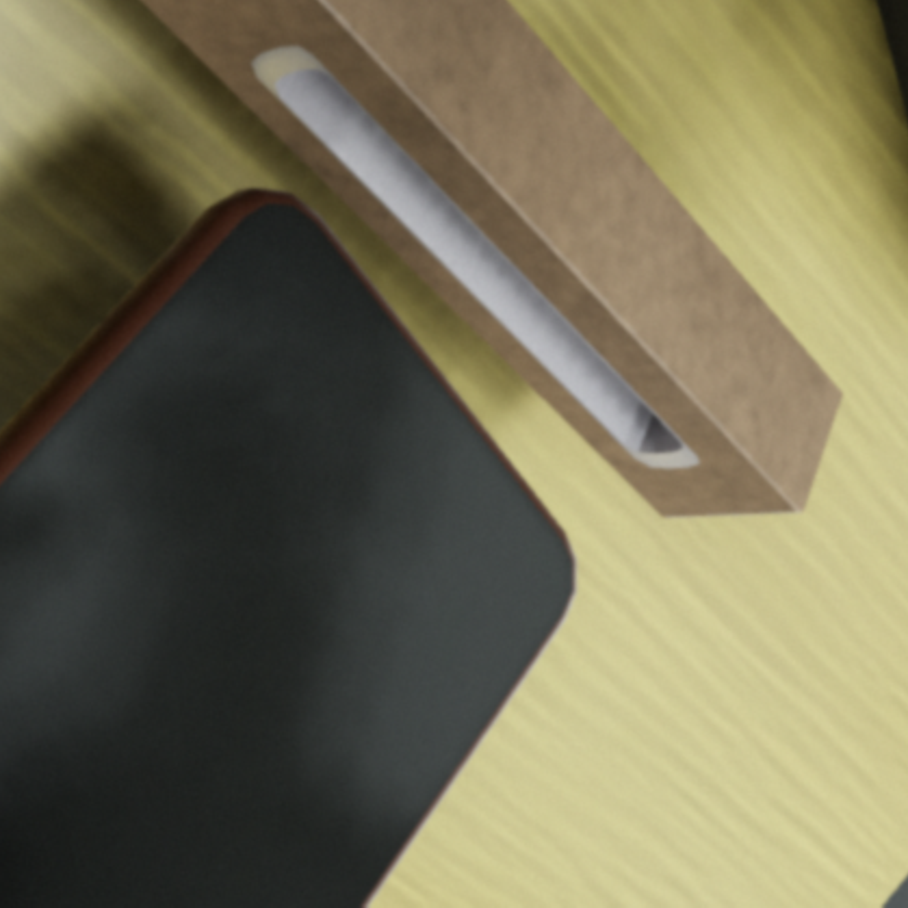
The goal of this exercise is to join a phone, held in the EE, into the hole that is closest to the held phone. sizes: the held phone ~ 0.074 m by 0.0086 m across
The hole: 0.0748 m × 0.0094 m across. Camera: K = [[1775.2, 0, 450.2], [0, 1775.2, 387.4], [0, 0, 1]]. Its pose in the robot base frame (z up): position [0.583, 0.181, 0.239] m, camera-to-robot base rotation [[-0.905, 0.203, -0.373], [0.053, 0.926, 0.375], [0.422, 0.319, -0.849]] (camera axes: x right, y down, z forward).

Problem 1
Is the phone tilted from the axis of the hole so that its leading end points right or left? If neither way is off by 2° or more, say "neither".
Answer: Right

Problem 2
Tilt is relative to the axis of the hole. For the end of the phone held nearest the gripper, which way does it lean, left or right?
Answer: left

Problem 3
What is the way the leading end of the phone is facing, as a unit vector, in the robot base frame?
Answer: [-0.81, -0.46, -0.37]

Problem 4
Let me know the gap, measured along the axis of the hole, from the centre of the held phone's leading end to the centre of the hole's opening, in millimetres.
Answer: 8.5

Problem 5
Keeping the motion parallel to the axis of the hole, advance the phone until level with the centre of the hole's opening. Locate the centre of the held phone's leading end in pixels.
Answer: [459, 325]

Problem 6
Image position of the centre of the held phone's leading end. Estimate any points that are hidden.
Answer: [434, 378]

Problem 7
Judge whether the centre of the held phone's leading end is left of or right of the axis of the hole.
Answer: Left

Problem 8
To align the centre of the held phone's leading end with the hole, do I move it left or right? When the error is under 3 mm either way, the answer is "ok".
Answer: ok

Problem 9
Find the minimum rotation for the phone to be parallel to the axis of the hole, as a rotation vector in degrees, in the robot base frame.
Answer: [1, -9, 8]

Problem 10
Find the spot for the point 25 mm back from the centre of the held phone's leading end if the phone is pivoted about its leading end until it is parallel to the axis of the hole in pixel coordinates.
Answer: [356, 544]

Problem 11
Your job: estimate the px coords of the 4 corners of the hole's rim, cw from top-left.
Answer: [264, 82], [318, 64], [689, 450], [634, 454]

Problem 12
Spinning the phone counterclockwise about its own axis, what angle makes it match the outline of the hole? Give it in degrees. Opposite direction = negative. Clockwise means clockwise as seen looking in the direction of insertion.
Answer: -1

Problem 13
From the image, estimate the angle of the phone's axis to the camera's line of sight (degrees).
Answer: 64

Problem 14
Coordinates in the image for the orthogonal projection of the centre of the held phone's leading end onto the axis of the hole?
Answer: [467, 335]

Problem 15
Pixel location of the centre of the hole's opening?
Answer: [492, 280]

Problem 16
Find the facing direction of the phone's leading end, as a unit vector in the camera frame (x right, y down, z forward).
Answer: [0.55, -0.71, 0.44]

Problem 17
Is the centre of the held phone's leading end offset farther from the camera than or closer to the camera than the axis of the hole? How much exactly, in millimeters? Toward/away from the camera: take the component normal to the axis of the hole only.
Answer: 14.0 mm farther

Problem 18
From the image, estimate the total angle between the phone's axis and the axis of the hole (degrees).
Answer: 12
